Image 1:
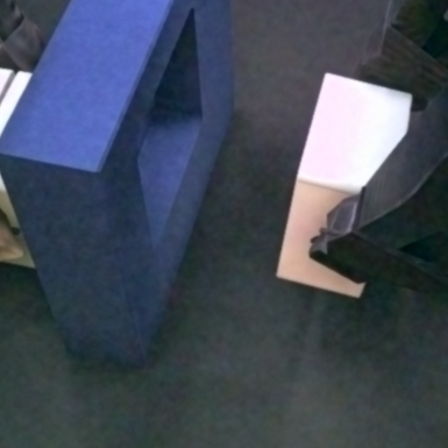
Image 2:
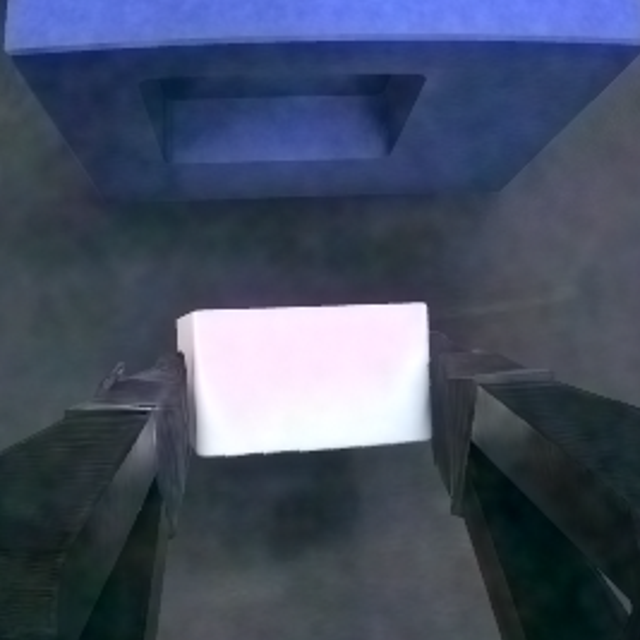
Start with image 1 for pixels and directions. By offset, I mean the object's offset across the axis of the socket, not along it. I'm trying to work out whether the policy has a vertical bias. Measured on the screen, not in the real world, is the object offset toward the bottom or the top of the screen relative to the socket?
Bottom

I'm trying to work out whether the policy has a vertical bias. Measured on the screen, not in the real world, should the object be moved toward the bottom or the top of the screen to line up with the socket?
Top

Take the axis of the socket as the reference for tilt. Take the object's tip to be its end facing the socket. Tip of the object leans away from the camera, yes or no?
No

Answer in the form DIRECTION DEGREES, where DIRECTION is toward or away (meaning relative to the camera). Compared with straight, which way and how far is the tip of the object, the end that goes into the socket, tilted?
toward 4

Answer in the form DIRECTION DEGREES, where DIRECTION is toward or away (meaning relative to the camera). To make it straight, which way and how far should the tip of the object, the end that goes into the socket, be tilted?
away 4

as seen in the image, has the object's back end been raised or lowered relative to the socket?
it's been lowered.

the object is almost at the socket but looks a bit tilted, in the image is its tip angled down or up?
its tip is angled up.

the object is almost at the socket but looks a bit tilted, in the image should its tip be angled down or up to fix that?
its tip should be angled down.

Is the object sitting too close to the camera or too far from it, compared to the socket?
Too far

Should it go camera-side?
Yes.

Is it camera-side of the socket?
No.
